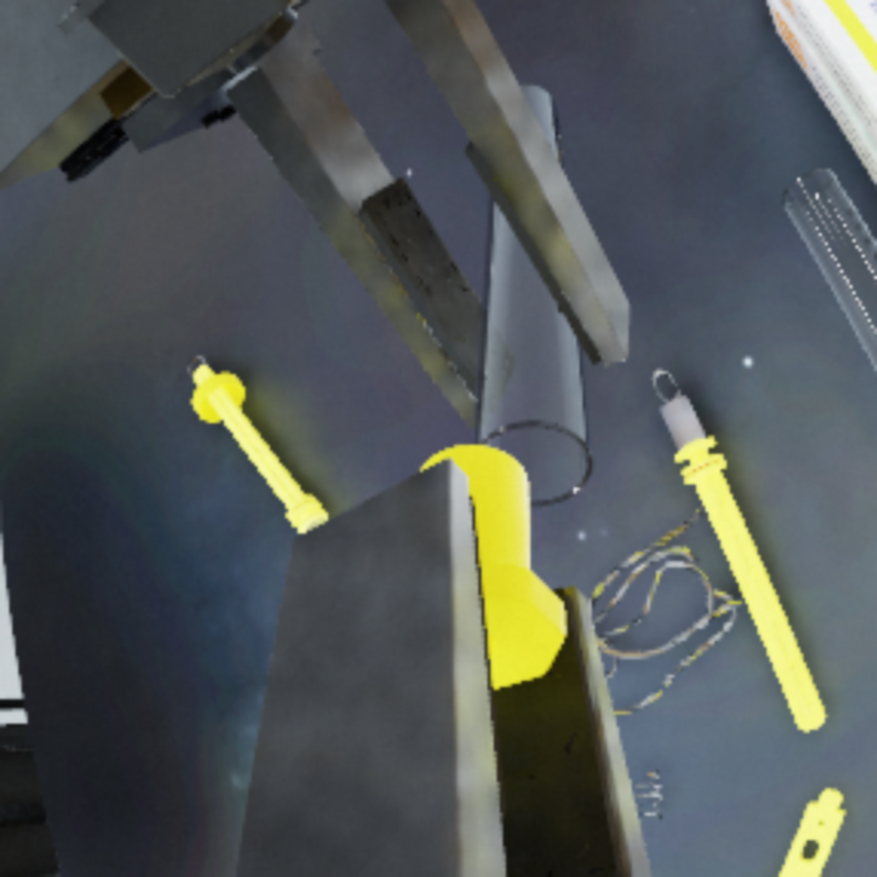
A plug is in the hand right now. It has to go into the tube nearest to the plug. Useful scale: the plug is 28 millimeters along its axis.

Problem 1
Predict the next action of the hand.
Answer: Shift the plug 0.0088 m right and 0.0027 m to the far side. Then slide it straight in.
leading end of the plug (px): (473, 481)
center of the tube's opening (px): (532, 467)
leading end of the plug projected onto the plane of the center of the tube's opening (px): (475, 454)
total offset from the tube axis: 0.0092 m
